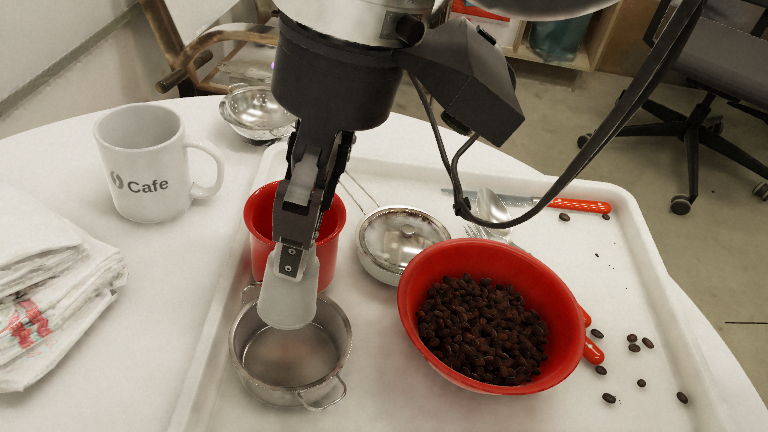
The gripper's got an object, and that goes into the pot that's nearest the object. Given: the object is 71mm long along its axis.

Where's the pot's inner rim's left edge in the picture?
[233, 336]

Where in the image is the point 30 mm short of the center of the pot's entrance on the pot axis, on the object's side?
[292, 313]

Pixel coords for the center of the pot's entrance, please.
[291, 335]

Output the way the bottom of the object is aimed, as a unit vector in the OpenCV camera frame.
[-0.21, 0.81, 0.55]

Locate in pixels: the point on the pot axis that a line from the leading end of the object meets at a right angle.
[291, 323]

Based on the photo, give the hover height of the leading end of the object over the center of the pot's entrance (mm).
17.0 mm

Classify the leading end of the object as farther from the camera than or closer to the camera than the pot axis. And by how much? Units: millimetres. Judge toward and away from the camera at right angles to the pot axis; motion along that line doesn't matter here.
Farther, 14.1 mm

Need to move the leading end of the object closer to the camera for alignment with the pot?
Yes

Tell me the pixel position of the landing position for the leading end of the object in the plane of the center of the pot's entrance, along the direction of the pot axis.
[286, 320]

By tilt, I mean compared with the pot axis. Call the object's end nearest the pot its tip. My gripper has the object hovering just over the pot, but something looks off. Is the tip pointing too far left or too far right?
Too far left.

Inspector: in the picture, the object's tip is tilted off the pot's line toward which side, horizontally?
Left

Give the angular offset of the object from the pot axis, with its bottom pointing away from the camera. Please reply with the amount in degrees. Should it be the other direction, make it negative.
-9

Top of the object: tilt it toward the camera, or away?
Toward

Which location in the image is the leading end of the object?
[286, 308]

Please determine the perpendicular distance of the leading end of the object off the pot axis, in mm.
14.7 mm
